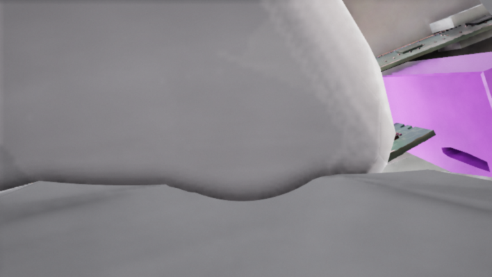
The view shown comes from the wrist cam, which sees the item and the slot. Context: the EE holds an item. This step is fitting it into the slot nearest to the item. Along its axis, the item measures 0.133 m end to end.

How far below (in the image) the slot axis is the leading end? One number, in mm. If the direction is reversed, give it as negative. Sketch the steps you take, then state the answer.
Leading end at (414, 127), slot at (462, 156)
Gap along the axis ≈ 11.9 mm
Pushed straight in, it lands at (448, 114)
Its miss has a component of 44.4 px up in the image
Scale that way ≈ 3.04 px/mm
Offset = 44.4 / 3.04 = 14.6 mm
So: -14.6

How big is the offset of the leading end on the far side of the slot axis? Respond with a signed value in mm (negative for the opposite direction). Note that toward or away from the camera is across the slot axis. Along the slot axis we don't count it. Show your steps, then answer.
Leading end at (414, 127), slot at (462, 156)
Gap along the axis ≈ 11.9 mm
Pushed straight in, it lands at (448, 114)
Its miss has a component of 4.1 px toward the camera
Scale that way ≈ 1.15 px/mm
Offset = 4.1 / 1.15 = 3.6 mm
So: -3.6

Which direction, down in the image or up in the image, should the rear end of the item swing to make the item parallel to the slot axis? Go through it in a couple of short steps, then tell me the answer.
Leading end at (414, 127)
10 mm back along its center line: (387, 142)
If it were straight, that would be at (385, 138)
The difference has a component of 4.6 px down in the image
At about 3.0 px/mm, that's 4.6 / 3.0 = 1.5 mm
Its rear end leans asin(1.5 / 10) = 9° that way, so its leading end points up in the image
So: Up

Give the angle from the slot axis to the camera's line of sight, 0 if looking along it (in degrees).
70°
